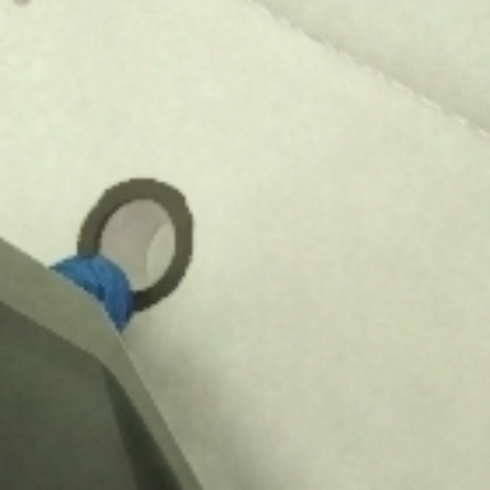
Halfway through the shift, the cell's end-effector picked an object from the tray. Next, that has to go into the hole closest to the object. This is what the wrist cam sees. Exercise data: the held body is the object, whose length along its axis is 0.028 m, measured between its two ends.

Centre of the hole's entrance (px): (133, 244)
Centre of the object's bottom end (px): (89, 298)
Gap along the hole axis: 5 mm
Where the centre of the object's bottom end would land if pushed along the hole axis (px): (116, 303)
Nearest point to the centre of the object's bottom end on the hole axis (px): (107, 236)

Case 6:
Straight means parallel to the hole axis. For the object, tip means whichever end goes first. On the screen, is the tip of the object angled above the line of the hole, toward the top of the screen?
Yes

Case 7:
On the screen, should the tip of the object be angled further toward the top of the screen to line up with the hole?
No

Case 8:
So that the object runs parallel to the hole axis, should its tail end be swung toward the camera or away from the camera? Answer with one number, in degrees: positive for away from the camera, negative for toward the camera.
+19

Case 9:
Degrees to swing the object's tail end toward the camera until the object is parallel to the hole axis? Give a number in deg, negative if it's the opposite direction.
-19

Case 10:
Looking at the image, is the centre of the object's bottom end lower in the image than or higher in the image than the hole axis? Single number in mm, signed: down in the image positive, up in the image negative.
+6

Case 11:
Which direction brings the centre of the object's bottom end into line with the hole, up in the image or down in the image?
Up
